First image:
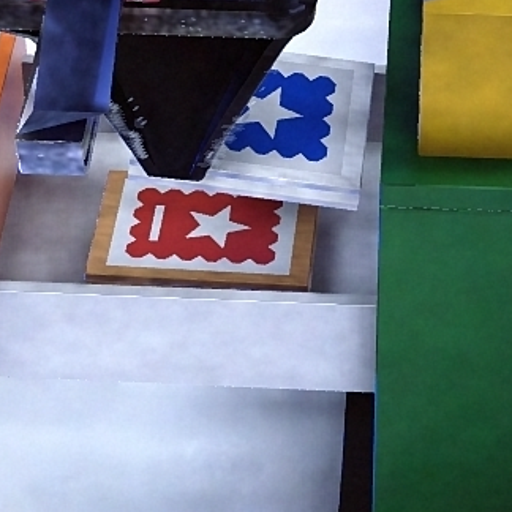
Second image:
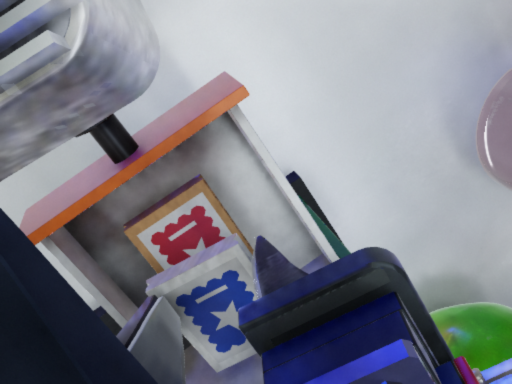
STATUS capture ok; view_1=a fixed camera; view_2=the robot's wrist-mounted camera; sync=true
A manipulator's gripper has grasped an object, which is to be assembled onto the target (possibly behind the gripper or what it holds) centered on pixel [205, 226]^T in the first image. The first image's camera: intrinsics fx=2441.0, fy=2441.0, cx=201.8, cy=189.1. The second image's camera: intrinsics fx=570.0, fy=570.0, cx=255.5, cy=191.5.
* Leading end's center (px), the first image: [252, 131]
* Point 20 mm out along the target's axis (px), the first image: [202, 142]
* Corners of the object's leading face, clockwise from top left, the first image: [152, 55], [372, 84], [357, 211], [127, 181]
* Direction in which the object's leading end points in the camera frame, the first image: [-0.05, 0.65, 0.76]
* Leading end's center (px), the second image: [225, 300]
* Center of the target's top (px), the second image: [196, 251]
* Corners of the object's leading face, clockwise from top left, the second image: [145, 279], [236, 231], [298, 319], [215, 359]
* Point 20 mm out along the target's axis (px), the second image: [205, 278]
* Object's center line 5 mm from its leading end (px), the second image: [226, 311]
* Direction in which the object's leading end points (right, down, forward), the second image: [-0.13, -0.50, 0.85]
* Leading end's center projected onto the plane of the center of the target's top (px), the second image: [213, 268]
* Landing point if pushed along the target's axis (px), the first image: [254, 225]
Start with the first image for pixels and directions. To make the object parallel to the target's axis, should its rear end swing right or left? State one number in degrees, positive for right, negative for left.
-4
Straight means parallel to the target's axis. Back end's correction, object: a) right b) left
b
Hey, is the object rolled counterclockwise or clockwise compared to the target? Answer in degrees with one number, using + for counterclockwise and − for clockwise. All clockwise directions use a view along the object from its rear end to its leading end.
0
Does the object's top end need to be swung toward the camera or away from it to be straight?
The top end needs to be swung away from the camera.
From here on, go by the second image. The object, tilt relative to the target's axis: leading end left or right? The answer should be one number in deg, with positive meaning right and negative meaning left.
9
